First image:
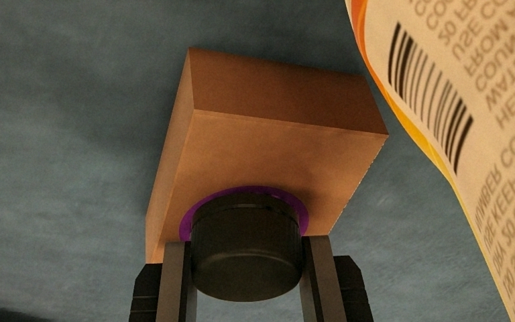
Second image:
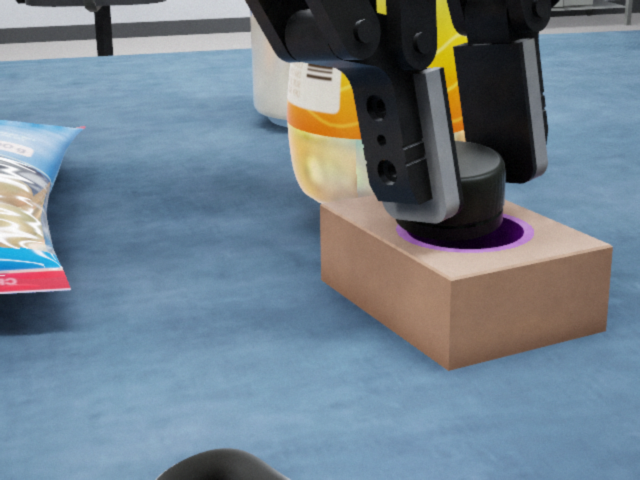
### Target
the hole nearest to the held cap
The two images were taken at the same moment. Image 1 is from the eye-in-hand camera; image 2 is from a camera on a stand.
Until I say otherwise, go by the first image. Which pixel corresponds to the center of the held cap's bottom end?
[245, 222]

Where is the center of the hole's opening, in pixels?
[244, 228]

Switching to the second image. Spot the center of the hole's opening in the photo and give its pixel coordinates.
[464, 229]

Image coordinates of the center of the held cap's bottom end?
[448, 217]

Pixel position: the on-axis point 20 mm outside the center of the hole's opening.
[467, 157]

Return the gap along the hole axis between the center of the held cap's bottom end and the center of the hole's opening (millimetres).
2

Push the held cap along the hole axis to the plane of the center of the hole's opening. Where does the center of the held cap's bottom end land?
[448, 224]

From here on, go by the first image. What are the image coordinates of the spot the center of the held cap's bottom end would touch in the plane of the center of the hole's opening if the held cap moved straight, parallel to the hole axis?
[244, 216]

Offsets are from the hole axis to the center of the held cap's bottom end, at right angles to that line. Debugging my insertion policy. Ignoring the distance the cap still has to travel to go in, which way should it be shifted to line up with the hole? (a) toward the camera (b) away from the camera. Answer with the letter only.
b

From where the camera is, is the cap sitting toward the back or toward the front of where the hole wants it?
front

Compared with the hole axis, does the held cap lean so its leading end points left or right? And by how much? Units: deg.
7 degrees right

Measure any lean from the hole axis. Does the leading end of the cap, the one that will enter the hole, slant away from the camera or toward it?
toward

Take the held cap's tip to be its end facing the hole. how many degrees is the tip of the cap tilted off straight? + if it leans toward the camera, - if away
+4°
